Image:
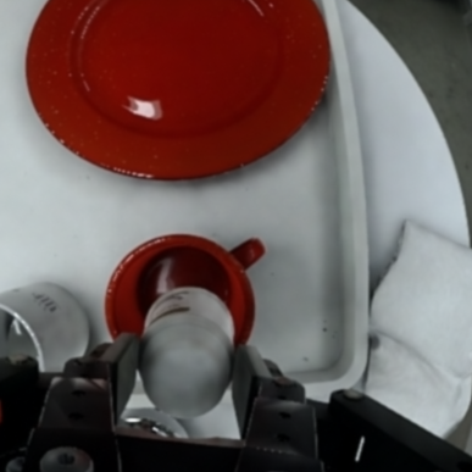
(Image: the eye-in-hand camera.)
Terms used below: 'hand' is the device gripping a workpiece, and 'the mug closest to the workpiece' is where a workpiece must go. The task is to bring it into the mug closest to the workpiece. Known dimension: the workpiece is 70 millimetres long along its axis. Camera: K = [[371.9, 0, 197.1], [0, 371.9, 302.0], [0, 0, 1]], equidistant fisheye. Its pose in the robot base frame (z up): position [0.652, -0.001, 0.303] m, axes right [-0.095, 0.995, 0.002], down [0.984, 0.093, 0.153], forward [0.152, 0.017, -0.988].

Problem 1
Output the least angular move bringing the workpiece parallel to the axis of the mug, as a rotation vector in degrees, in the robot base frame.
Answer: [0, -2, 0]

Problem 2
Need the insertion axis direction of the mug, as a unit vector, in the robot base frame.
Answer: [0.00, 0.00, -1.00]

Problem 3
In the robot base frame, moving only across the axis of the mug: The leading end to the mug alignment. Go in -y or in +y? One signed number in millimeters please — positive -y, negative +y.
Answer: 7.1

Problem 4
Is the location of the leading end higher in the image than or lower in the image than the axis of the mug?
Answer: lower

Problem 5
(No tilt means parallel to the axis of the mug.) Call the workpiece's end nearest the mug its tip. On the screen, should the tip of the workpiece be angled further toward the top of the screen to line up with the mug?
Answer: No

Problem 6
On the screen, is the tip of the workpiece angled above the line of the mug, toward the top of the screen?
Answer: Yes

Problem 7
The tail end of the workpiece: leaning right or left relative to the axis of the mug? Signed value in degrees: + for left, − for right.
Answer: 0.2

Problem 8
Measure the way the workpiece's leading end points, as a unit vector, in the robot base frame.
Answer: [-0.03, 0.00, -1.00]
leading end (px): [189, 330]
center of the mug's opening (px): [179, 311]
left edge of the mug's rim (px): [111, 311]
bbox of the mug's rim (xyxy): [111, 242, 247, 377]
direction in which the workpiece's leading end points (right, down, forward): [0.00, -0.18, 0.98]

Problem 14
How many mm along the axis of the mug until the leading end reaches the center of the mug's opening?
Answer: Unclear from nearly end-on: roughly 16 to 39 mm. A look from the side would settle it.
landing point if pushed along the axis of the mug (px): [190, 318]
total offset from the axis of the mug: 7.8 mm
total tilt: 1.9°
